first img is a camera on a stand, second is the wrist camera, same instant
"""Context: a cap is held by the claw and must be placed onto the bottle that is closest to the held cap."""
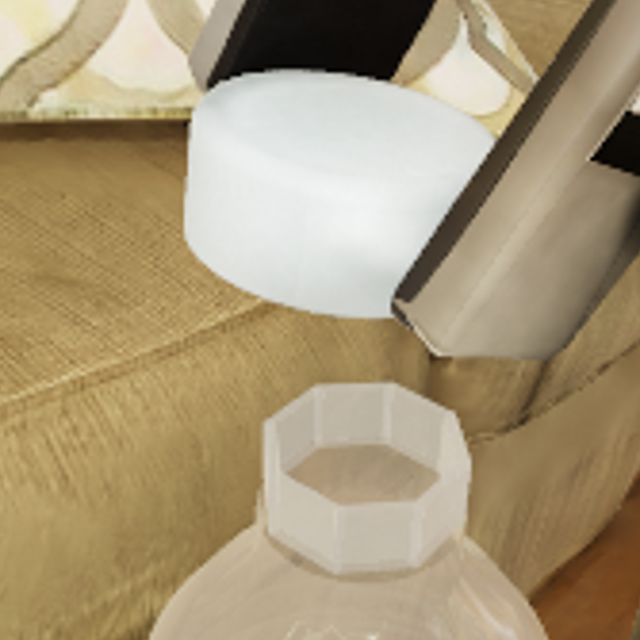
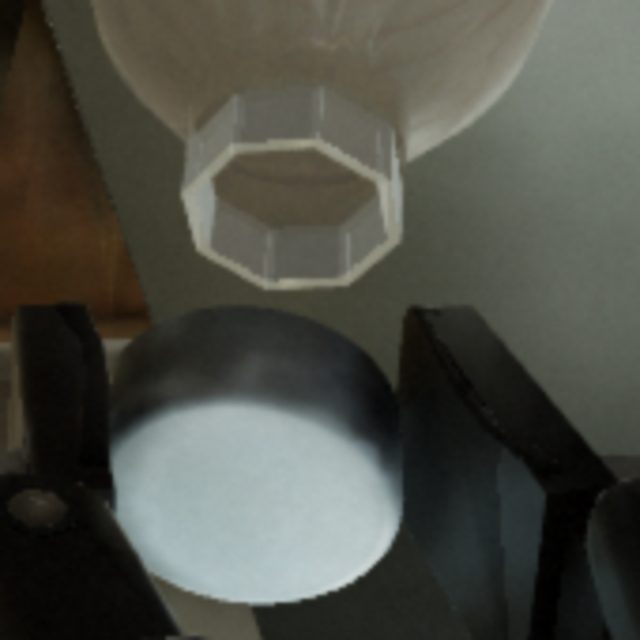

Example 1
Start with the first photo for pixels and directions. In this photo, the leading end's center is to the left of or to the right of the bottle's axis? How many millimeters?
4.5 mm left
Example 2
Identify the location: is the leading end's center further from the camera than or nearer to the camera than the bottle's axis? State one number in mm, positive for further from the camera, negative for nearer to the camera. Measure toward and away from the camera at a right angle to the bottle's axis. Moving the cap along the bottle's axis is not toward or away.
-0.3
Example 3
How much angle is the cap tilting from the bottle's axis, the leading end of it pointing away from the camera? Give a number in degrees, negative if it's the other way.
-4
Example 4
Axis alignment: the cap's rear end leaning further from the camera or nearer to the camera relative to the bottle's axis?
further
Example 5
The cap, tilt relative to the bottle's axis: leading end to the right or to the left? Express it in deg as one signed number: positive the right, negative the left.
-5
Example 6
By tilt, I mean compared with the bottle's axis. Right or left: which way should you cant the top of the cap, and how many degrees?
Left, 5 degrees
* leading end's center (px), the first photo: (336, 243)
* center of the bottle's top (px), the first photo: (366, 442)
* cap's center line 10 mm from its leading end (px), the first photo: (350, 150)
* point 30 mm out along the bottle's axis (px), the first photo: (383, 210)
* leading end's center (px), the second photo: (247, 414)
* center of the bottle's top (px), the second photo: (290, 217)
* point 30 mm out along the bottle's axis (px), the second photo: (275, 425)
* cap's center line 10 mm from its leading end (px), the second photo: (242, 485)
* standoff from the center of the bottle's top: 26.0 mm
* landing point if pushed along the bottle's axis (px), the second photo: (263, 237)
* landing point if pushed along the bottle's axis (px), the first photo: (327, 441)
